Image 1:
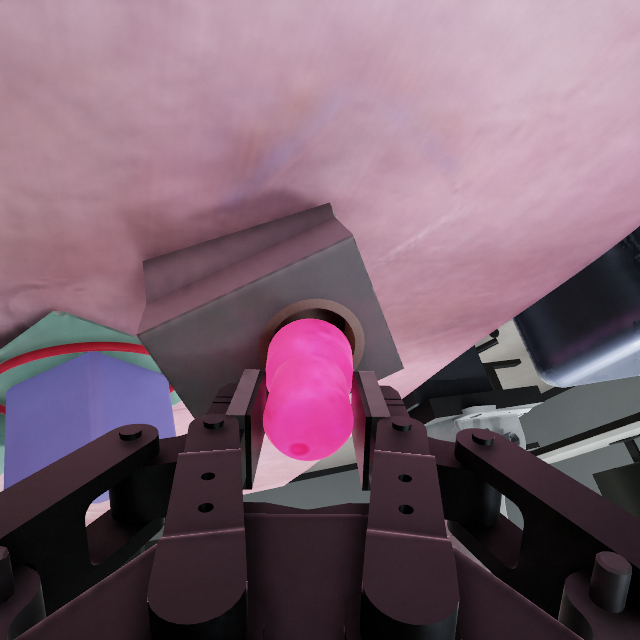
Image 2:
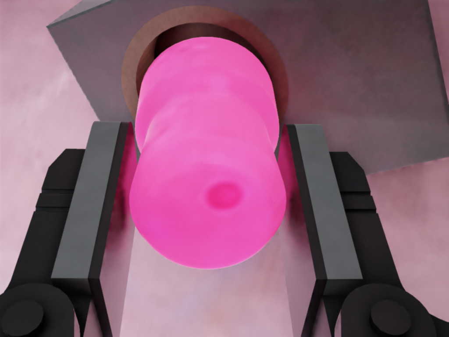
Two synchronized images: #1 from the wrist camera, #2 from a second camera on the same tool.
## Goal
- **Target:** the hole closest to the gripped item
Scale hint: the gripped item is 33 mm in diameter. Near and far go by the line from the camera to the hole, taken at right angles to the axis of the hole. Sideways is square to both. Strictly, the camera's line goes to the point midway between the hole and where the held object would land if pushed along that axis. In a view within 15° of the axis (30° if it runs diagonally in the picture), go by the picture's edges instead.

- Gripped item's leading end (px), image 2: (207, 98)
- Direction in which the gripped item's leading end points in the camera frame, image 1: [-0.01, -0.42, 0.91]

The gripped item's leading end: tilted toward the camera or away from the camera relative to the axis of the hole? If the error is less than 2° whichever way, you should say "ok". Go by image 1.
Away

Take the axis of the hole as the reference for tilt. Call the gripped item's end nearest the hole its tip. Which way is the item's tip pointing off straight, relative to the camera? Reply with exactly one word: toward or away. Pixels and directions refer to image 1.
away
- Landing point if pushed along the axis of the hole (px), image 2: (210, 91)
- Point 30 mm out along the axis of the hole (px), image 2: (175, 151)
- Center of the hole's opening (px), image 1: (312, 348)
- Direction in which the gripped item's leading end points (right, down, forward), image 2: [-0.03, -0.56, 0.83]

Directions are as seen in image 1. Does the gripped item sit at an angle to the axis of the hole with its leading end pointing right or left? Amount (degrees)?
Right, 10.4°
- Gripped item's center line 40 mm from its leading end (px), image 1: (308, 415)
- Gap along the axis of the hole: 0.0041 m
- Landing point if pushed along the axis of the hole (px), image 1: (308, 349)
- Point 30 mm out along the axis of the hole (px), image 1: (328, 389)
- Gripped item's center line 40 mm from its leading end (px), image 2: (208, 193)
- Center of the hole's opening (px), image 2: (203, 91)
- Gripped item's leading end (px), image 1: (310, 354)

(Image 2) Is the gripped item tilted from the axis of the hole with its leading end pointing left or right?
Left
